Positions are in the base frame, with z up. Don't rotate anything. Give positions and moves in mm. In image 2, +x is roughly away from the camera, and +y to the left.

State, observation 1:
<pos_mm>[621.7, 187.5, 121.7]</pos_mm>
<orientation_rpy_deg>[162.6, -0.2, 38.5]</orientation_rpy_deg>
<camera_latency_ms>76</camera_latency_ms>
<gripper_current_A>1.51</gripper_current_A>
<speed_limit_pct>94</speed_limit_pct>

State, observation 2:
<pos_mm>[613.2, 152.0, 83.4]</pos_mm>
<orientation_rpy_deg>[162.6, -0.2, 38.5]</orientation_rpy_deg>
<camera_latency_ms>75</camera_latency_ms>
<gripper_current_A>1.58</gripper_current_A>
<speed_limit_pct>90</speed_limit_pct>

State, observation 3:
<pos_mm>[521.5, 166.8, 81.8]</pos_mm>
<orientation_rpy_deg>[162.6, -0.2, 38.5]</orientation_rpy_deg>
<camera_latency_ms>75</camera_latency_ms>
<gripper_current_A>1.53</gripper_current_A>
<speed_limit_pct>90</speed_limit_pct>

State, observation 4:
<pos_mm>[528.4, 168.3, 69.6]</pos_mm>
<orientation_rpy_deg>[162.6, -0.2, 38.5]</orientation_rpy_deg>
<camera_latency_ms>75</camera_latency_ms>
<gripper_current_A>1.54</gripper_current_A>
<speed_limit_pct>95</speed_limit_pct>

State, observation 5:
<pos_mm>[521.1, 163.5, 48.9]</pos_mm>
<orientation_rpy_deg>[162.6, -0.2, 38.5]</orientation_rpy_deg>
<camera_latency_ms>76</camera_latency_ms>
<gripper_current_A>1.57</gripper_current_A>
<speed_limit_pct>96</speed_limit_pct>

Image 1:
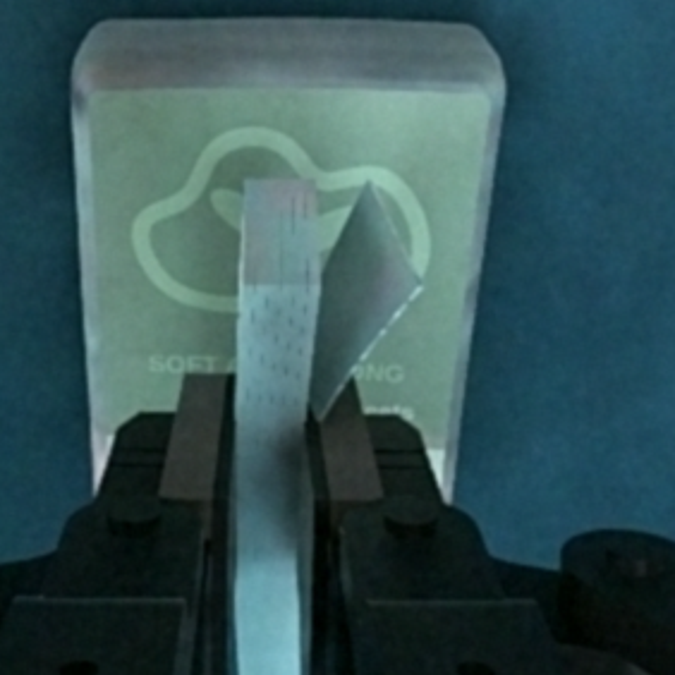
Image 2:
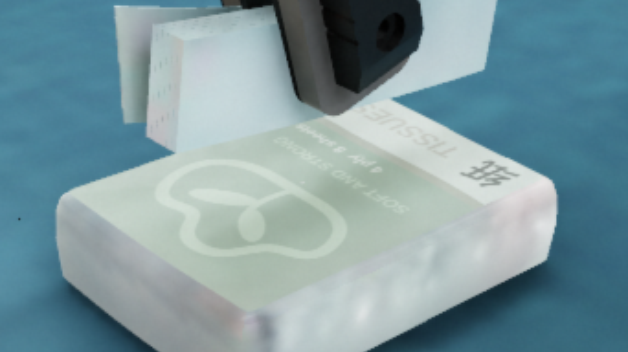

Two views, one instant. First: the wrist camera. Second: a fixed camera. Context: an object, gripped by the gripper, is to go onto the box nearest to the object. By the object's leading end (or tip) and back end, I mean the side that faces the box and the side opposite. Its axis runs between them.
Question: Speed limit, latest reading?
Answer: 96%
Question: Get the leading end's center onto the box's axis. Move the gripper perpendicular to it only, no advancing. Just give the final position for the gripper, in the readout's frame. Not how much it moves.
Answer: [519.5, 165.1, 48.9]
